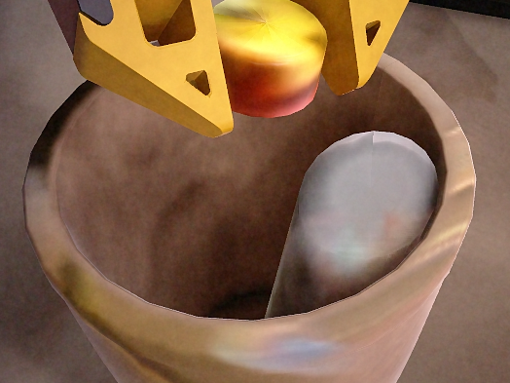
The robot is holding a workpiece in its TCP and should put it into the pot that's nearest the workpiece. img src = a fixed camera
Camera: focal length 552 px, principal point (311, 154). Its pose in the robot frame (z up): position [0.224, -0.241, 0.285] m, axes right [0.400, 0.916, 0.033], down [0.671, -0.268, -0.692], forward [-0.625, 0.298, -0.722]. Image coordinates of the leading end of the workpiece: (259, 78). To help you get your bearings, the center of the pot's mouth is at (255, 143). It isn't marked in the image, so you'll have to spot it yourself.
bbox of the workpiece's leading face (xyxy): [200, 44, 316, 117]
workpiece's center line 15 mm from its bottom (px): (265, 29)
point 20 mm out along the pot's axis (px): (252, 90)
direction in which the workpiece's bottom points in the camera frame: [-0.16, 0.70, 0.70]
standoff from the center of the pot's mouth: 23.3 mm
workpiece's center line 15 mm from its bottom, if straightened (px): (257, 29)
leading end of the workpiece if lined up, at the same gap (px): (251, 80)
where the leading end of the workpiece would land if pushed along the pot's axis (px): (262, 141)
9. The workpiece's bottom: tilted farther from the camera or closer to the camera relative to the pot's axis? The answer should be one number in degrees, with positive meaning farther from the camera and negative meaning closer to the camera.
0
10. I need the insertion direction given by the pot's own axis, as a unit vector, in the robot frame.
[0.00, 0.00, -1.00]
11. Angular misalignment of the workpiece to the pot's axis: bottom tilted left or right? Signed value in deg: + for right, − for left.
-8
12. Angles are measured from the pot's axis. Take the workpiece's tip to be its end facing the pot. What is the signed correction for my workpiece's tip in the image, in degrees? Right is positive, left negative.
8°
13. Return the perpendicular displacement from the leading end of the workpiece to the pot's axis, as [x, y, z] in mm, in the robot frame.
[0.0, -2.2, 0.0]
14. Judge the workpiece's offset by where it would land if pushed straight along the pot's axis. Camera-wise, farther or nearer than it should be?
Farther
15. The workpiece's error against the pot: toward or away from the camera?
Away
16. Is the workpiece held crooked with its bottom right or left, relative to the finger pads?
left
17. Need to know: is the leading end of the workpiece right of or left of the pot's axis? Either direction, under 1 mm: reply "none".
right
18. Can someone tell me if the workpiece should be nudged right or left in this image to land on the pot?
It should be nudged left.
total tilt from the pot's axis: 8 degrees
